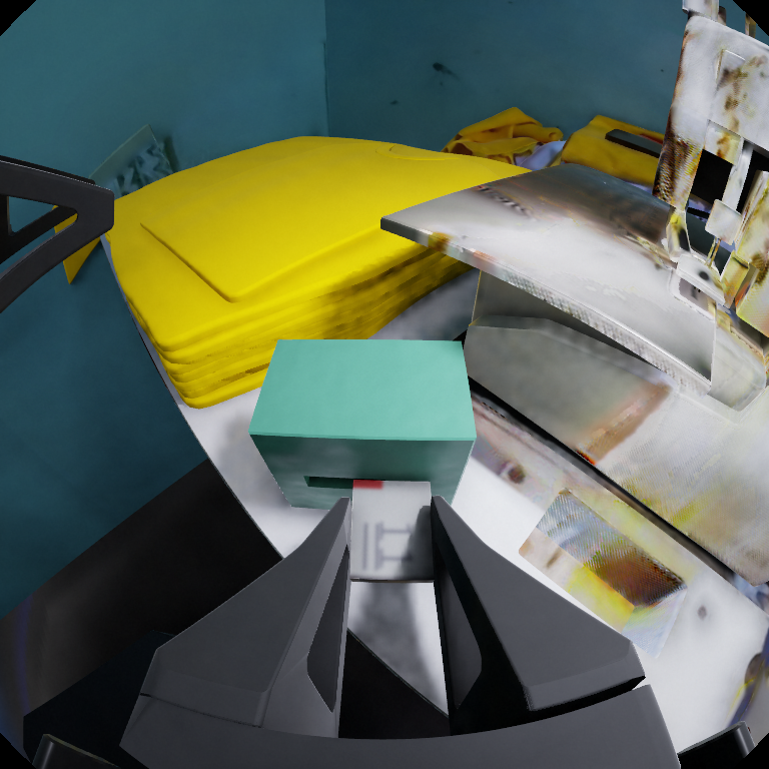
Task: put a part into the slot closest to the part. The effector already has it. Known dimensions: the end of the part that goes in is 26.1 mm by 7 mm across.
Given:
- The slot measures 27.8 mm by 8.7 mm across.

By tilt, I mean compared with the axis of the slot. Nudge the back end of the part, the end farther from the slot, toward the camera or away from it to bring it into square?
Toward the camera

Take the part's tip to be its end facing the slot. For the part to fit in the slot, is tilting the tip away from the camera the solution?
Yes

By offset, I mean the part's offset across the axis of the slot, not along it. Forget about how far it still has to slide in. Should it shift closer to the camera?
No

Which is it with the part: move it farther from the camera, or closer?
Move it farther from the camera, 3 mm.

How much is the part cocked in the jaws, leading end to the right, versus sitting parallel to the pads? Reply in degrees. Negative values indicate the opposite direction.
2
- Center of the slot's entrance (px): (345, 483)
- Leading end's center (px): (391, 484)
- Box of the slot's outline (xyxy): [303, 475, 385, 490]
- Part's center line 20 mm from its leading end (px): (390, 541)
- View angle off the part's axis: 68 degrees
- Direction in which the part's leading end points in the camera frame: [0.03, -0.78, 0.62]

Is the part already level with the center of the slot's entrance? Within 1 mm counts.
Yes
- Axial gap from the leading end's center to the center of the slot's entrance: 0 mm
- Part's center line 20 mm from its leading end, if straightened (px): (390, 540)
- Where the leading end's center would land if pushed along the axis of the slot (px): (391, 483)
